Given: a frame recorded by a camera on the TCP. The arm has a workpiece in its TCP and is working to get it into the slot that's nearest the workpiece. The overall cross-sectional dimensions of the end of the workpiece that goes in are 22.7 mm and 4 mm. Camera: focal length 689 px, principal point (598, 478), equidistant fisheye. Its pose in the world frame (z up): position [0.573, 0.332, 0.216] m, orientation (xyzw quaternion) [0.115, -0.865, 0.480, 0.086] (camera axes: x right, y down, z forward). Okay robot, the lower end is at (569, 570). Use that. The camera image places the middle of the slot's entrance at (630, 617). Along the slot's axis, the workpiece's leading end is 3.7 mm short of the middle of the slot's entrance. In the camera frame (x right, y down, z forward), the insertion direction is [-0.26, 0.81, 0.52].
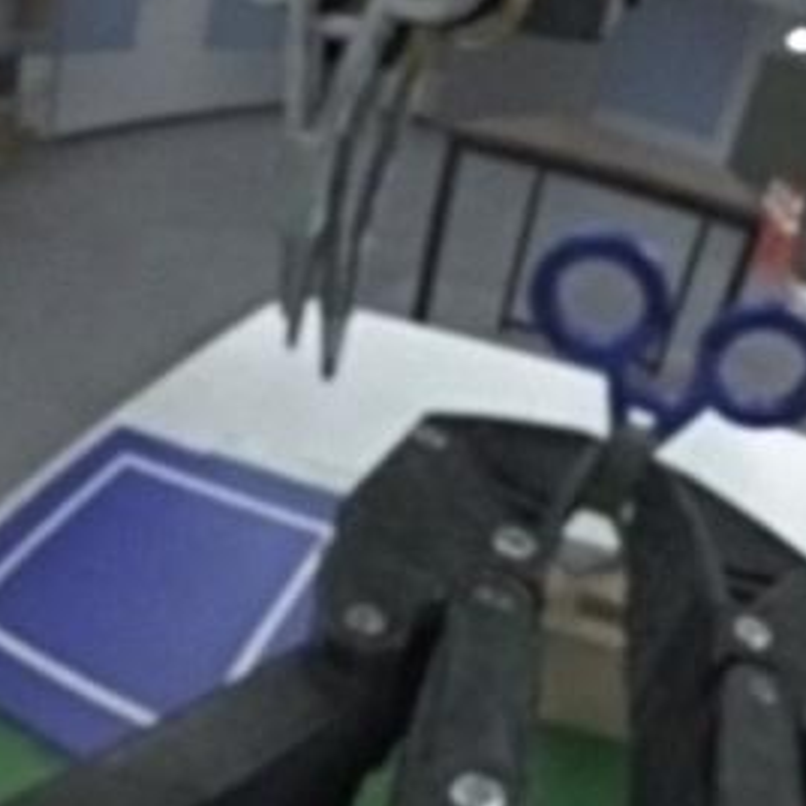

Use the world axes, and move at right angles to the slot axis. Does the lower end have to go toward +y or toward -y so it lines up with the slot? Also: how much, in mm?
+y, 6 mm
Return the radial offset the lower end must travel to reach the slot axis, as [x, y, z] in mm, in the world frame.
[-17.4, 6.5, 0.0]
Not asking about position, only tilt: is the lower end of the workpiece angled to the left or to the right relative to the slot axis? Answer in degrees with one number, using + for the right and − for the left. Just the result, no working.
-6
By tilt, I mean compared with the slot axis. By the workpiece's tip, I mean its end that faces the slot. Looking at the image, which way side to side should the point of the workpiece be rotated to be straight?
Right
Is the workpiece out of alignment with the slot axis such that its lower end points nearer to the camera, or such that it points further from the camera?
Further
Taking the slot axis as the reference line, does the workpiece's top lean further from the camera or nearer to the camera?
Nearer
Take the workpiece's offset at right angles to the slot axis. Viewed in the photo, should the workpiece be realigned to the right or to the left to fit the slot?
Right
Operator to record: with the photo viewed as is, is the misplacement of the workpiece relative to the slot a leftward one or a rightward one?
Leftward
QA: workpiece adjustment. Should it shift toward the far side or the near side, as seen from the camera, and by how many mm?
Near side, 4 mm
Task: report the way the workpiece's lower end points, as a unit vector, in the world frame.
[0.09, -0.09, -0.99]
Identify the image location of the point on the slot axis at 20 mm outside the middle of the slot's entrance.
(656, 556)
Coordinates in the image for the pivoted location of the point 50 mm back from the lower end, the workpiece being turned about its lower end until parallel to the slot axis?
(626, 393)
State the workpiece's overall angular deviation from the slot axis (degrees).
7 degrees
